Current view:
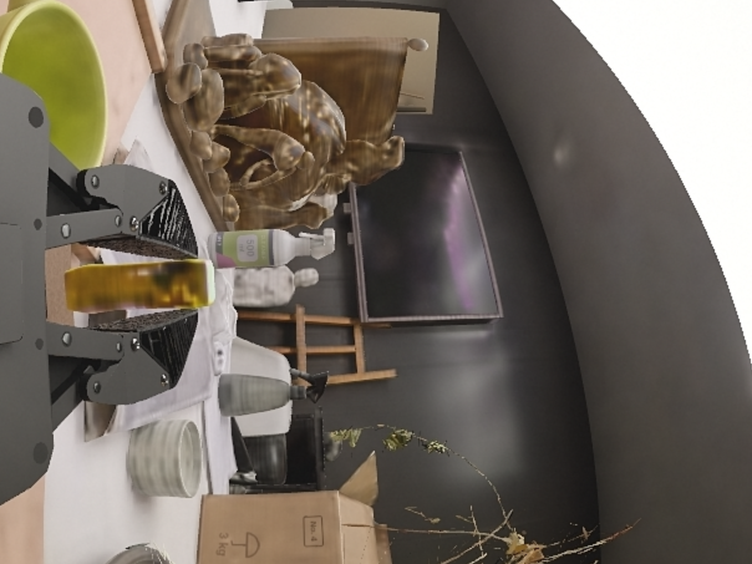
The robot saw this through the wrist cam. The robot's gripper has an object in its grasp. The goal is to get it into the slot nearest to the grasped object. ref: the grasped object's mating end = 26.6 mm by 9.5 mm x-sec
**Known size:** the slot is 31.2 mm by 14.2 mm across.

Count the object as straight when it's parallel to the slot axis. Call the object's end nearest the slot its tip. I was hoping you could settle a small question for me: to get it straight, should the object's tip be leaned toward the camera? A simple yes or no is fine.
Yes
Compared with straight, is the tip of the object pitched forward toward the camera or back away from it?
The tip is pitched back away from the camera.
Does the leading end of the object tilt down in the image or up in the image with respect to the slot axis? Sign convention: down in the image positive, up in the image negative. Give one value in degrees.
-0.6
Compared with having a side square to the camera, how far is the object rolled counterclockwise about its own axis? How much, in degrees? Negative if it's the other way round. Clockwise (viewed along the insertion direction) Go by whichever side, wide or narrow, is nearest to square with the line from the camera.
4.0
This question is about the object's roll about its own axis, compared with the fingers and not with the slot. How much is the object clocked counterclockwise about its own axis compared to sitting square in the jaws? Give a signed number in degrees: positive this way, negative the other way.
5.2
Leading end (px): (68, 290)
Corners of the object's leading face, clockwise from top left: (62, 271), (72, 270), (75, 308), (65, 311)
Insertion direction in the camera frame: [-1.00, 0.04, -0.04]
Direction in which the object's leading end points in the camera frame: [-0.99, 0.00, 0.14]
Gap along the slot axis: 21 mm
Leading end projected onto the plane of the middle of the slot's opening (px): (40, 292)
